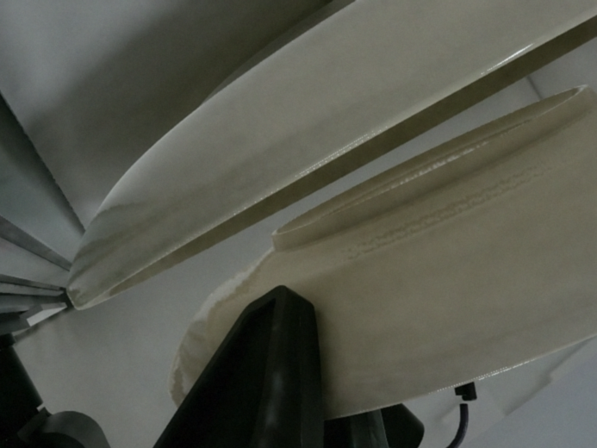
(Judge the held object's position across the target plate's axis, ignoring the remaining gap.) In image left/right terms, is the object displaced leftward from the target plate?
No
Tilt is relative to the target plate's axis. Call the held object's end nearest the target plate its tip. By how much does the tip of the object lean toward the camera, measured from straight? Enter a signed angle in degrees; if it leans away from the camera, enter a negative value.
2.1°
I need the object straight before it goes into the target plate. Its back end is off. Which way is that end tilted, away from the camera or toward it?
Away from the camera.
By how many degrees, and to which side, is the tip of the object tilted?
2.7° to the right
